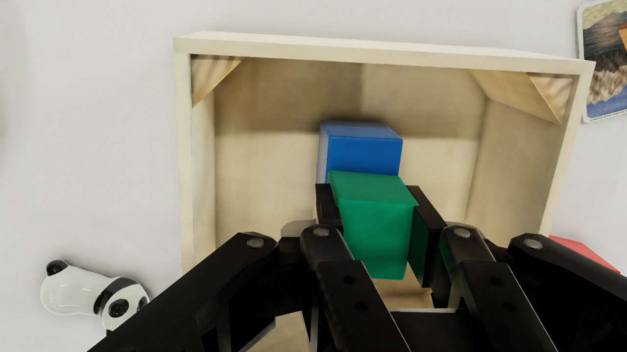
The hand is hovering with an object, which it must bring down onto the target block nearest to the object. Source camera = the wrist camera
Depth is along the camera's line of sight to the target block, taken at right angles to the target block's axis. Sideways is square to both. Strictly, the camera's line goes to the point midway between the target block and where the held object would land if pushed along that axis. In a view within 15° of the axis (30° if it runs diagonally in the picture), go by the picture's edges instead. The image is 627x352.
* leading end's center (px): [358, 207]
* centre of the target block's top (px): [358, 209]
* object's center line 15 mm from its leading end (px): [365, 224]
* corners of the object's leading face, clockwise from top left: [328, 169], [400, 176], [386, 243], [318, 237]
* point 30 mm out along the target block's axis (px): [373, 245]
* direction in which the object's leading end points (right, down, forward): [-0.08, -0.35, 0.93]

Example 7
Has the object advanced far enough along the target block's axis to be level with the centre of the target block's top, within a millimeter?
yes
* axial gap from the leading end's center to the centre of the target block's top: 0.7 mm
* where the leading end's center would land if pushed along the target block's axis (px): [358, 206]

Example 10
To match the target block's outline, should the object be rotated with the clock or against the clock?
against

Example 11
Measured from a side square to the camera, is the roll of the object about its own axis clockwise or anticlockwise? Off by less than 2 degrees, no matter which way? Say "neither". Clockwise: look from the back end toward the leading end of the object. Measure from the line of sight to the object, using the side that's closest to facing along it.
clockwise

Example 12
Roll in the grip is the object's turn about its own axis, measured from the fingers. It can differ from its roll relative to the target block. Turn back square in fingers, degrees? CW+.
-5°

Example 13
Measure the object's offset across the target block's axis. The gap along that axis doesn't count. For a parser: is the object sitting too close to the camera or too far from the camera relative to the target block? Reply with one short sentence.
It is too close to the camera.

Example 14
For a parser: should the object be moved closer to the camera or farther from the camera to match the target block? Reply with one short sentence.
It should be moved farther from the camera.
